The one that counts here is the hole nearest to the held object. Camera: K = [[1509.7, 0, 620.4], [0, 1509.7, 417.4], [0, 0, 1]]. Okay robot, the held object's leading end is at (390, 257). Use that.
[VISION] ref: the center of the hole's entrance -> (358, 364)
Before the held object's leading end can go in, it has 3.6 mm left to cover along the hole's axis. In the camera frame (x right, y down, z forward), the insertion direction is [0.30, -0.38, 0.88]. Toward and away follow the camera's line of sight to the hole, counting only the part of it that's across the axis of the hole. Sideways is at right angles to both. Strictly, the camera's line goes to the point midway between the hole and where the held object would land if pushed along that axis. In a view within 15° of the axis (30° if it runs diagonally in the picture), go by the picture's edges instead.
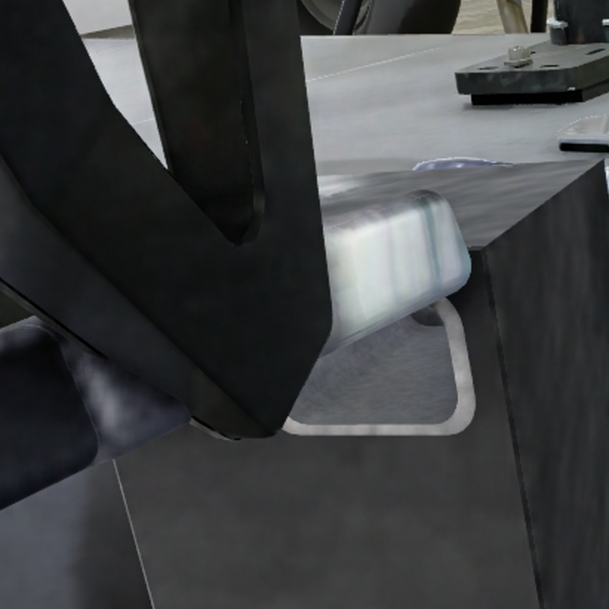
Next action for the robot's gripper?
Swing the held object's tail end 5° toward the bottom of the picture and 3° away from the viewer, pivoting on its leading end. Twist it 15° clockwise, as seen from its tail end. Shift the held object 7.3 mm toward the bottom of the picture and 13.9 mm away from the viewer. Then guide it straight in.
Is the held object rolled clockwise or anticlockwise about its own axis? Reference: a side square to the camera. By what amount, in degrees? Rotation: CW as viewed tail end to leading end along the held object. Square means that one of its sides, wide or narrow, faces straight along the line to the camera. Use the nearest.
clockwise, 2°
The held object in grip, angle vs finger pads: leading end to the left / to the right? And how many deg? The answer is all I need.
0°
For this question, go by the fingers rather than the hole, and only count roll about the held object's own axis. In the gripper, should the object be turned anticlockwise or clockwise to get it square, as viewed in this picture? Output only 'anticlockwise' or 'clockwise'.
clockwise
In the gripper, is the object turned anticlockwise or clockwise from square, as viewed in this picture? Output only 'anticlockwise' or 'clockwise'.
anticlockwise
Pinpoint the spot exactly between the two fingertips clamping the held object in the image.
(158, 382)
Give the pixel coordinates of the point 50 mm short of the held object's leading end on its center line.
(95, 376)
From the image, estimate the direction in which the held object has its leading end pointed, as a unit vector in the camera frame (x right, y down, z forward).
[0.31, -0.28, 0.91]
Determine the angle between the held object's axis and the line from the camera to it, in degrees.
29°
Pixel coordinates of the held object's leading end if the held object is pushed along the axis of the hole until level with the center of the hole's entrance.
(405, 247)
